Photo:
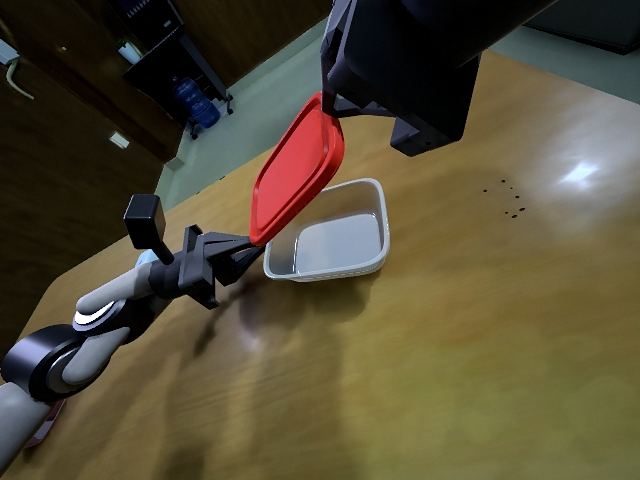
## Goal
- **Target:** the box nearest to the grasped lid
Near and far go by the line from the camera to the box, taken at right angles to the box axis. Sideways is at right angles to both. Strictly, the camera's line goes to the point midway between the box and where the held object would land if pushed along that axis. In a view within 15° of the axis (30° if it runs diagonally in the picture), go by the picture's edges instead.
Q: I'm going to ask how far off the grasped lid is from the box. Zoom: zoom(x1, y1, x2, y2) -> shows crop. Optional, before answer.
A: zoom(190, 10, 460, 280)
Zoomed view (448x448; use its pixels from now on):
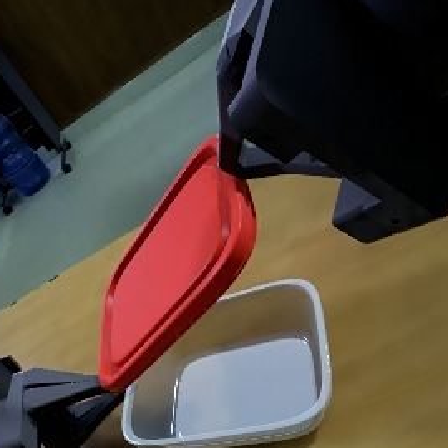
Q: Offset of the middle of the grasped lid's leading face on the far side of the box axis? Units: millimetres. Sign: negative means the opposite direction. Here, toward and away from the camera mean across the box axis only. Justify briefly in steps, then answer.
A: Leading end at (163, 276), box at (215, 359)
Gap along the axis ≈ 53.4 mm
Pushed straight on, it lands at (201, 325)
Its miss has a component of 35.2 px further from the camera
Scale that way ≈ 0.97 px/mm
Offset = 35.2 / 0.97 = 36.3 mm
Answer: 36.3
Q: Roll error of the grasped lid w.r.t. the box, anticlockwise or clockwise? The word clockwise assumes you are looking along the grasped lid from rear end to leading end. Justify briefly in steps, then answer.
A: Across its leading end, its midline runs from (109, 342) to (245, 176)
Matched to the box, that would run from (110, 330) to (248, 191)
So it's rolled about 9° anticlockwise
Answer: anticlockwise
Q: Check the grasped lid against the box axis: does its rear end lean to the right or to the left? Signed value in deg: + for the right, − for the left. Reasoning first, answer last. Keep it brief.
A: Leading end at (163, 276)
10 mm back along its center line: (150, 269)
If it were straight, that would be at (155, 265)
The difference has a component of 6.6 px to the left
At about 1.6 px/mm, that's 6.6 / 1.6 = 4.1 mm
Its rear end leans asin(4.1 / 10) = 24° that way, so its leading end points to the right
Answer: -24
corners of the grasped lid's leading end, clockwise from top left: (229, 124), (268, 251), (105, 410), (112, 288)
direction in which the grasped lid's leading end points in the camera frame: [0.77, 0.27, 0.58]
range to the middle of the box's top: 25.3 cm
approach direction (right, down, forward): [0.42, 0.48, 0.77]
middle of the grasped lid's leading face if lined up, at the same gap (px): (177, 311)
